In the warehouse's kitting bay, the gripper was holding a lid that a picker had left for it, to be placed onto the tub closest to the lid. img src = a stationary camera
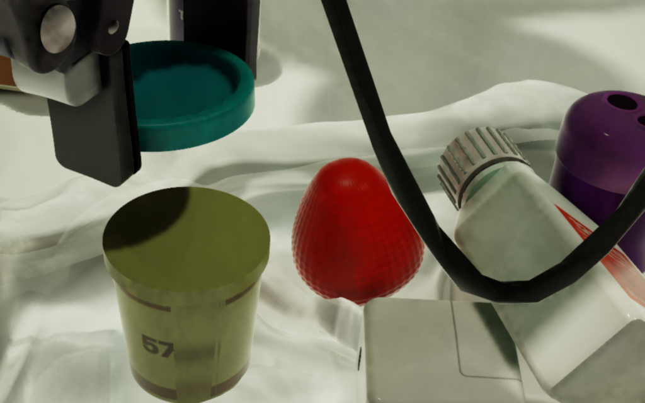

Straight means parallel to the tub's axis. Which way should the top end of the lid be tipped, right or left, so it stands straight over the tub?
It should be tipped right.
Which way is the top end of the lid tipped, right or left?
It's tipped left.
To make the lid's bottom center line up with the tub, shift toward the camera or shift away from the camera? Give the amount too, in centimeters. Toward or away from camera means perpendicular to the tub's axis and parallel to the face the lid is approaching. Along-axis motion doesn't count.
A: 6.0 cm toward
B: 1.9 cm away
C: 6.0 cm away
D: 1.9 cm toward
D
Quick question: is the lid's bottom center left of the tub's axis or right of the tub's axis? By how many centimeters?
left, 0.6 cm
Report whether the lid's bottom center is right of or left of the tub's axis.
left
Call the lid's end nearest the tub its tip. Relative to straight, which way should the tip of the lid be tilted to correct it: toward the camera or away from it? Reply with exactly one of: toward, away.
away
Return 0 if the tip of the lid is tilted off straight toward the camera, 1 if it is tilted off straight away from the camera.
0
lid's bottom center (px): (162, 104)
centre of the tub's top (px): (187, 234)
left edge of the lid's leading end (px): (67, 109)
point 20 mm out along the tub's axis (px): (186, 176)
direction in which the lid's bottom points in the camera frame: [-0.01, 0.82, 0.58]
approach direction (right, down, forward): [-0.08, 0.80, 0.60]
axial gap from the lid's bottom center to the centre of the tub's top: 3.1 cm
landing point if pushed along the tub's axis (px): (166, 194)
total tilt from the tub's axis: 4°
